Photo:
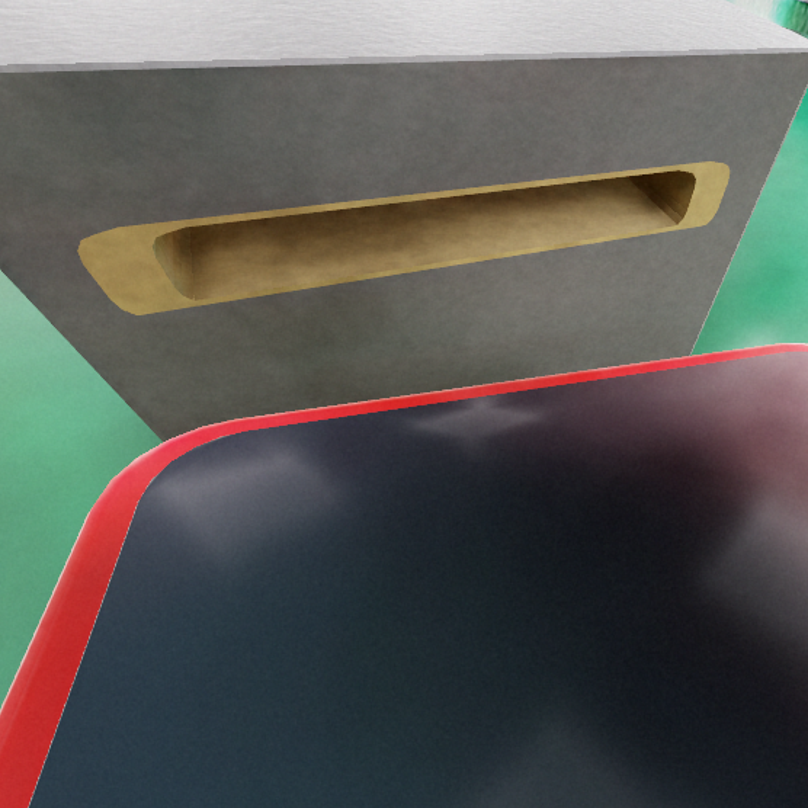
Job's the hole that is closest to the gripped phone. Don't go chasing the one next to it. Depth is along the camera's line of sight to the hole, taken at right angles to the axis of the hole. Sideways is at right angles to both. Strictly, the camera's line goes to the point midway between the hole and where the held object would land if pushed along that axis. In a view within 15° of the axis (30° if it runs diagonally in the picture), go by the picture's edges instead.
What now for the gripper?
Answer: Swing the gripped phone's rear end 12° away from the camera, pivoting on its leading end. Roll it 2° counterclockwise, as seen from its rear end. Move the gripped phone 0.37 cm right. Then push it straight in.

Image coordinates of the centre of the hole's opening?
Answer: (472, 227)

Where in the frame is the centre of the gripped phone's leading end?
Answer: (544, 398)

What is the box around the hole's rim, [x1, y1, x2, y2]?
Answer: [155, 172, 690, 299]

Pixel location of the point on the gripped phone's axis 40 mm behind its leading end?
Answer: (743, 753)

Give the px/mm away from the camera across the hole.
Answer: 6.1

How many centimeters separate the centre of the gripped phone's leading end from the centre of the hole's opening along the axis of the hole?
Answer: 3.62 cm

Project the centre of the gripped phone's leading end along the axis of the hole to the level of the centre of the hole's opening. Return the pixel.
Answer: (452, 240)

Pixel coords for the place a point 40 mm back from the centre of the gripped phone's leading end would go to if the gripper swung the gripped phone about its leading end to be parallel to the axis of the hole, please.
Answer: (749, 748)
